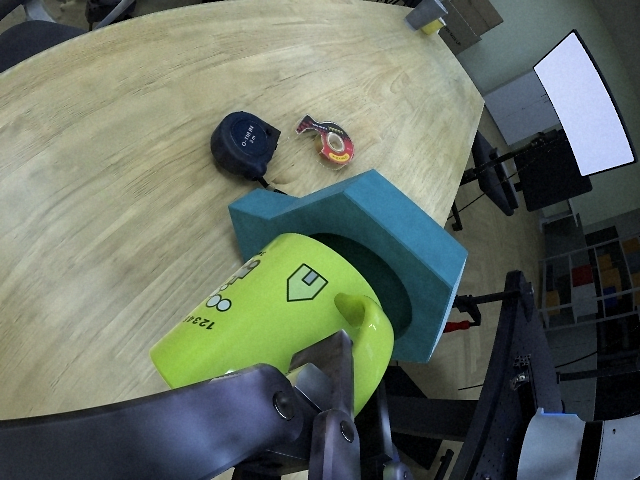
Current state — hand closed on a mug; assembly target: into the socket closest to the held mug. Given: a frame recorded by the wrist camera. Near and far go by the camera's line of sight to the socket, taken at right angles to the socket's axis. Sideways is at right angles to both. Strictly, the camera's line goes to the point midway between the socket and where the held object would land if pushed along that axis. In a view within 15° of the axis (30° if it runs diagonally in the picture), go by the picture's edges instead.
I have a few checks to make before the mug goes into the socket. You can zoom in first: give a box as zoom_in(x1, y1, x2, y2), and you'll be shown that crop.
zoom_in(180, 100, 440, 360)
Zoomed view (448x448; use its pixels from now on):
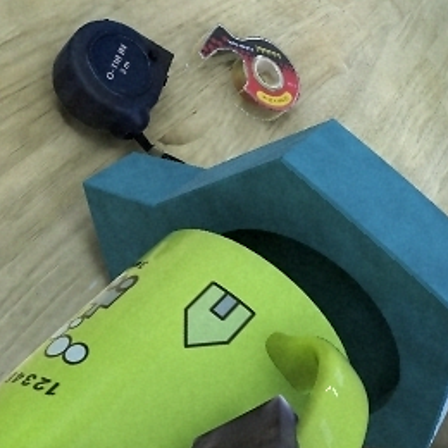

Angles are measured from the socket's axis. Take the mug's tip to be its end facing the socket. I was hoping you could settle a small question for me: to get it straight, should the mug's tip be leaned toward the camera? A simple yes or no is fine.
No

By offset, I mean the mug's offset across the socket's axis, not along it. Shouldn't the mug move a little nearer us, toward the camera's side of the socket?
No

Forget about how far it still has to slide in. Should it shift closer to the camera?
No

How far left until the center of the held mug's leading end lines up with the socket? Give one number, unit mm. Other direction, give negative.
-12

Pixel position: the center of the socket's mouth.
(287, 334)

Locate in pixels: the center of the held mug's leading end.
(248, 326)

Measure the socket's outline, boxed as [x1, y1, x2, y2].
[193, 229, 399, 418]

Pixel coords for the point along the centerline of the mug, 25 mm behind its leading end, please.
(201, 377)

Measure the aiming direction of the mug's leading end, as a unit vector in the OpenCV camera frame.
[0.62, -0.59, 0.52]

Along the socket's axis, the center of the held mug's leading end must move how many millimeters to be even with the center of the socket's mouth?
12 mm

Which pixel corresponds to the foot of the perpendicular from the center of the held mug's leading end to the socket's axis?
(269, 355)

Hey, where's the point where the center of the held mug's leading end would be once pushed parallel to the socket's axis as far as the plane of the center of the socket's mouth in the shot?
(267, 305)
